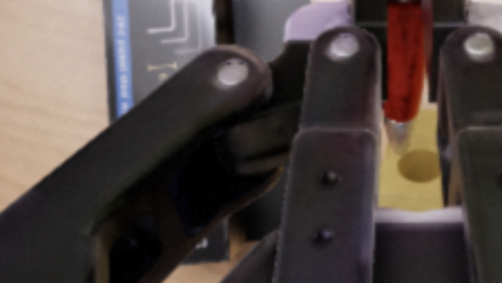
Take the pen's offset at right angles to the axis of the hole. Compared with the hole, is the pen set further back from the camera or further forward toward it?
Further forward
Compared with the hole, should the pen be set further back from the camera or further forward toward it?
Further back
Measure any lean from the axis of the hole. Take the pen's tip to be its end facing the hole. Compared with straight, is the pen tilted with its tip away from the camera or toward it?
It's tilted with its tip away from the camera.
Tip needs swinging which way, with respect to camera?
Toward the camera.
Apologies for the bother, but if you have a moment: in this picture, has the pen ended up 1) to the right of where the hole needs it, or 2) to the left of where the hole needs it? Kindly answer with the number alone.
2
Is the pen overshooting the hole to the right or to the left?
left
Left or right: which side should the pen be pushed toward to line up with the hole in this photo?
right
